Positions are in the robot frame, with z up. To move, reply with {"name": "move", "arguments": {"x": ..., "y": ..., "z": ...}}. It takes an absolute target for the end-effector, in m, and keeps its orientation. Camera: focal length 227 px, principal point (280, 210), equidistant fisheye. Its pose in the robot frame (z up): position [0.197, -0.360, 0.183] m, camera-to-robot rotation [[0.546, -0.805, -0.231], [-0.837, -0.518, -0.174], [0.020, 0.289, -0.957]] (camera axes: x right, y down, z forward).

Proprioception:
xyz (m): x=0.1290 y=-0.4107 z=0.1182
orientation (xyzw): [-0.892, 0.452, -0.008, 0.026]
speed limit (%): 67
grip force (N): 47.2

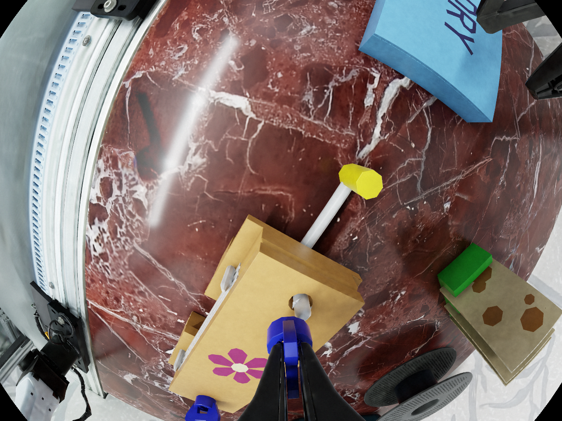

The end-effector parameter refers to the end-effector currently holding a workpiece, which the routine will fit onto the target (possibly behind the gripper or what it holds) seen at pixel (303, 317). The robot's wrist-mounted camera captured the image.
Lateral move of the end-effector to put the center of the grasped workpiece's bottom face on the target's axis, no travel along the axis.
{"name": "move", "arguments": {"x": 0.1338, "y": -0.4179, "z": 0.1182}}

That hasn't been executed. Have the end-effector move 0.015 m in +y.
{"name": "move", "arguments": {"x": 0.1290, "y": -0.3957, "z": 0.1182}}
